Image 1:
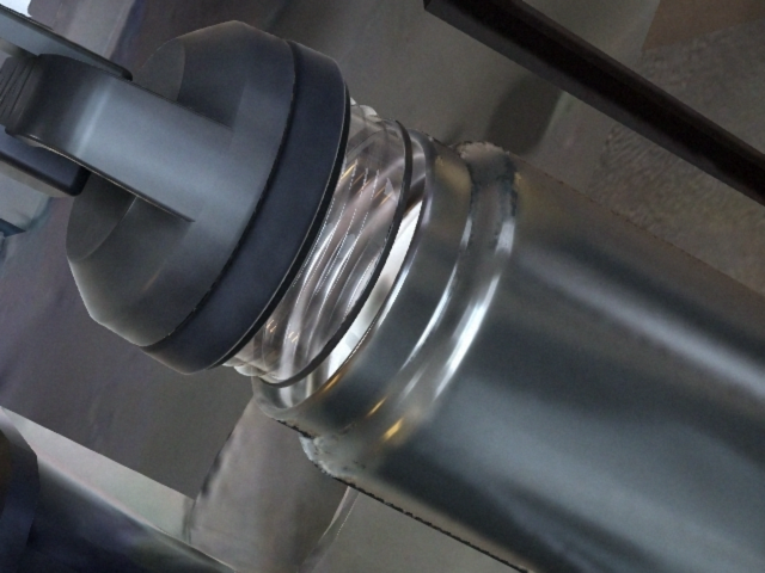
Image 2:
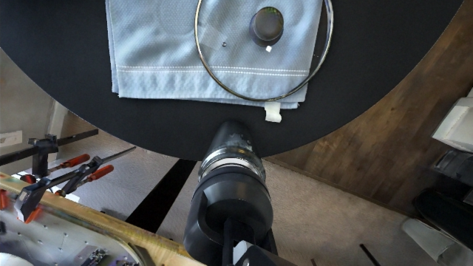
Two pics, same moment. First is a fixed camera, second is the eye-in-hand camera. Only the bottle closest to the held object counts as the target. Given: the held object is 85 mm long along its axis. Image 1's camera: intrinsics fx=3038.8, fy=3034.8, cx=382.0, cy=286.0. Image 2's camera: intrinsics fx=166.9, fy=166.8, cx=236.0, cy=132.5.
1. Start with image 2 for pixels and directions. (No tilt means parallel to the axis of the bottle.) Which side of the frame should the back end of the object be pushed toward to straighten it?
Left

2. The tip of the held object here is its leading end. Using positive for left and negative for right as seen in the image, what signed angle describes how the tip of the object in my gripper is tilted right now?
2°

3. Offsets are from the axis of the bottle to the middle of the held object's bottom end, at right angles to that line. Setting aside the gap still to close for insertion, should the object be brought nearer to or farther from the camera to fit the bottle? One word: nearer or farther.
nearer
